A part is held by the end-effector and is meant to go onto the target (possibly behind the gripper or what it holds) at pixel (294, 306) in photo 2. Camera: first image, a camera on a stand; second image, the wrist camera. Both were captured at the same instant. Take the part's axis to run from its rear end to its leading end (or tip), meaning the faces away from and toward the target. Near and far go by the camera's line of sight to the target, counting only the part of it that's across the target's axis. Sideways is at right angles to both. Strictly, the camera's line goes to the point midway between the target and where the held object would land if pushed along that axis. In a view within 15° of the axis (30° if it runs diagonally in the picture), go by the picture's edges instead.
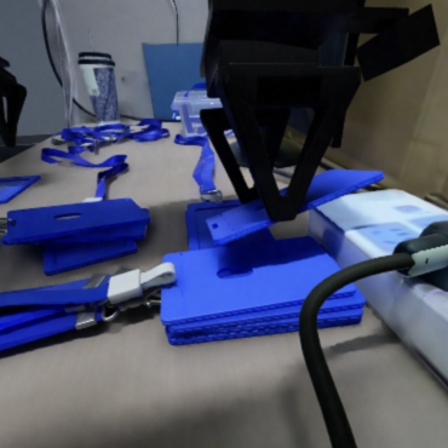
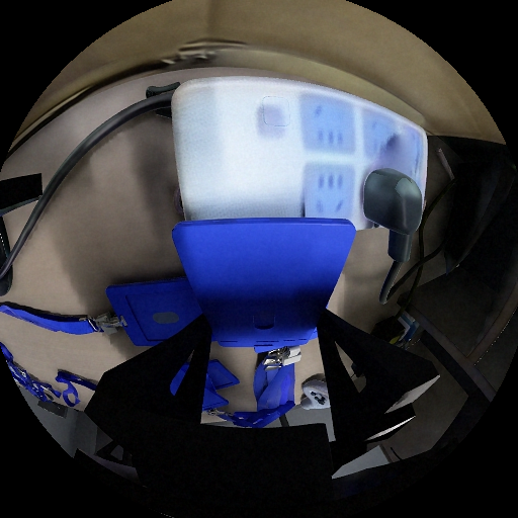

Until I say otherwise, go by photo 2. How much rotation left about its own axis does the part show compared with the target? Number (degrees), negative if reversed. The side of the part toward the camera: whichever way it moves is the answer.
2
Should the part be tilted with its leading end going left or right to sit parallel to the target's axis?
left
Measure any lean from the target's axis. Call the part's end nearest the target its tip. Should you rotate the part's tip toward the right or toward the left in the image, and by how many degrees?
Toward the left, 18°
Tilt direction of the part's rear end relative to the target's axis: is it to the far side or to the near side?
far side
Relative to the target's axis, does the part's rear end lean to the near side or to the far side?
far side
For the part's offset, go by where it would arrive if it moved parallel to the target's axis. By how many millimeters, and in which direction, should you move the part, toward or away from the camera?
43.1 mm away from the camera
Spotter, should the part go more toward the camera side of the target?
No
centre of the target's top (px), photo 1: (250, 269)
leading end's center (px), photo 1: (285, 204)
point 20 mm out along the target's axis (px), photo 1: (249, 242)
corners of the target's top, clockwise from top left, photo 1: (162, 253), (311, 234), (360, 289), (159, 322)
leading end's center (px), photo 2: (264, 305)
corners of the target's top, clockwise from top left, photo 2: (249, 248), (342, 238), (319, 337), (254, 354)
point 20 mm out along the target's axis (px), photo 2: (304, 323)
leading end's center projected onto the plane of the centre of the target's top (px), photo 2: (253, 279)
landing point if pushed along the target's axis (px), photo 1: (283, 239)
